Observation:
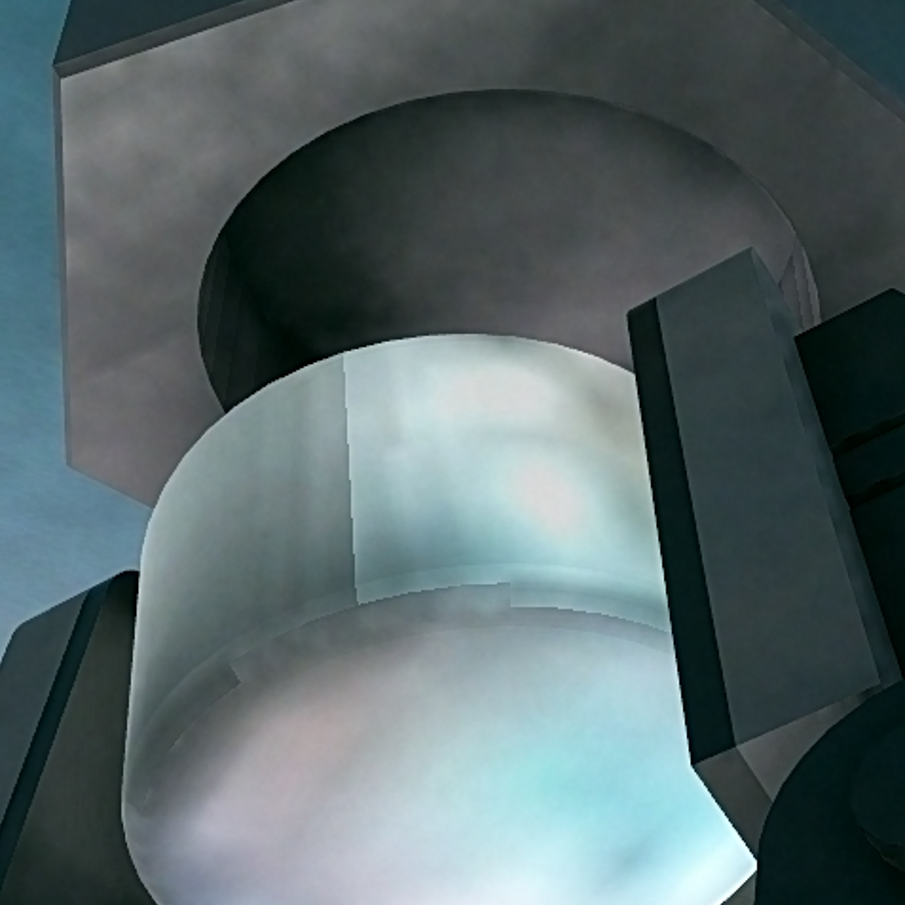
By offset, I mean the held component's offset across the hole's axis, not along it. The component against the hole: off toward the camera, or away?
away
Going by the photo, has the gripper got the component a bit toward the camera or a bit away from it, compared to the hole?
A bit away from the camera, 3 mm.
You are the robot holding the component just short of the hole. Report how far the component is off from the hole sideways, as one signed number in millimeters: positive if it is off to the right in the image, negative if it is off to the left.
-4 mm
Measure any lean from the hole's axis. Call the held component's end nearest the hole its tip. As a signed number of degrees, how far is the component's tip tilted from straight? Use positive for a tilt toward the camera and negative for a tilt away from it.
-5°
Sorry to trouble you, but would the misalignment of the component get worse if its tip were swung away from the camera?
Yes
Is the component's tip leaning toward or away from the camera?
It's leaning away from the camera.
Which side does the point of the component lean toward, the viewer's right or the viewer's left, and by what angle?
The viewer's left, 7°
